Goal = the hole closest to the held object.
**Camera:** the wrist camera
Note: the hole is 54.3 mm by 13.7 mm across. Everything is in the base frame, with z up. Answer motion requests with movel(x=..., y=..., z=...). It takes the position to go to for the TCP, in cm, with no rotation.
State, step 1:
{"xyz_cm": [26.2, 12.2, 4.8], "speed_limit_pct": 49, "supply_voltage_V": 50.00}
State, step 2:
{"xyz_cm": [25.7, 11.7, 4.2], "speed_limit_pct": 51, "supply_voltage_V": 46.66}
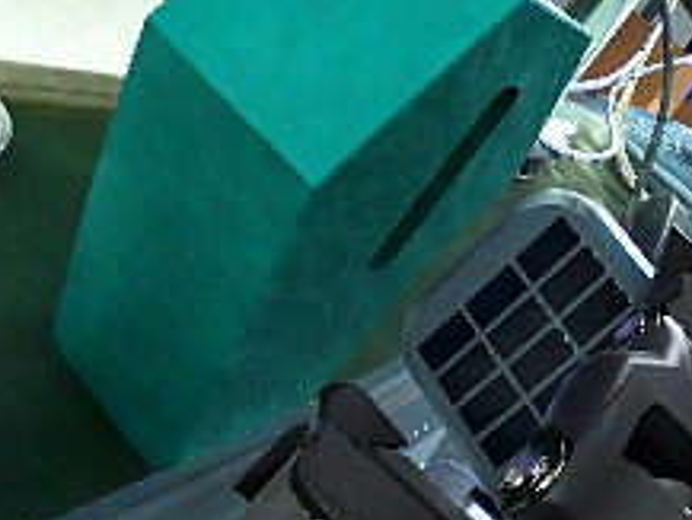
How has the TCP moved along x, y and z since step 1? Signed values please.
[-0.5, -0.5, -0.6]

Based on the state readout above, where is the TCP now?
[25.7, 11.7, 4.2]
